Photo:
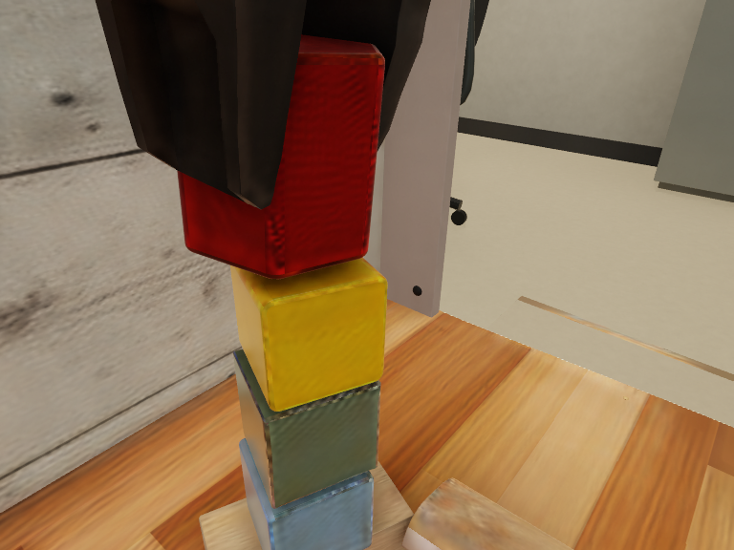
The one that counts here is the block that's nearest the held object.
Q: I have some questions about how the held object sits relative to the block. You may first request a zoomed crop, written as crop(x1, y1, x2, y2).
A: crop(130, 90, 460, 420)
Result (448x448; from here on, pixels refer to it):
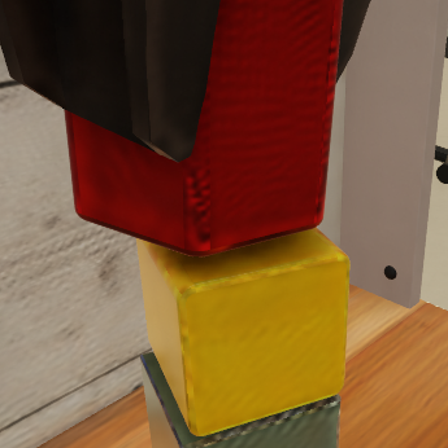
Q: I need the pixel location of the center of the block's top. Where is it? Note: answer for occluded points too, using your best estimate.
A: [237, 231]
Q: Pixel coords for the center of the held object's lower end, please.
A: [206, 197]
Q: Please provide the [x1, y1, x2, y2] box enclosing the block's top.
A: [134, 187, 351, 289]
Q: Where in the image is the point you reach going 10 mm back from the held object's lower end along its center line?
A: [206, 141]
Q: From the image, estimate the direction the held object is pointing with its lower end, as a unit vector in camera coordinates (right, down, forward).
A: [-0.08, 0.87, 0.49]
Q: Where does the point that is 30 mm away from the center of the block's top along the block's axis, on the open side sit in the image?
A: [229, 50]
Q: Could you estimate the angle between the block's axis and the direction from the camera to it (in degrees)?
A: 64 degrees
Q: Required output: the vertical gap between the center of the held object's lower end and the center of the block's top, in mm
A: 4.9 mm
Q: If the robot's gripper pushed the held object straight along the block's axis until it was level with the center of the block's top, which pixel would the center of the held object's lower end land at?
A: [208, 223]
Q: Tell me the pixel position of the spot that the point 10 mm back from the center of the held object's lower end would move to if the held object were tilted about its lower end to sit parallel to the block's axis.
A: [203, 141]
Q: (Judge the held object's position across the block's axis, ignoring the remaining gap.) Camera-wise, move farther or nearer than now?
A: Nearer
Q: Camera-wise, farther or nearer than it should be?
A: Farther
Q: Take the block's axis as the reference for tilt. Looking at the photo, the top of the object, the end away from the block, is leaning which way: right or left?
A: right
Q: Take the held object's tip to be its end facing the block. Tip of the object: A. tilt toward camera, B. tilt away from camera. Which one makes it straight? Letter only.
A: A
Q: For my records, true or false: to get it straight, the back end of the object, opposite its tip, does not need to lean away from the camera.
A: False
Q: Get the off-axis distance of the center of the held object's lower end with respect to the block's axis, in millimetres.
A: 5.9 mm
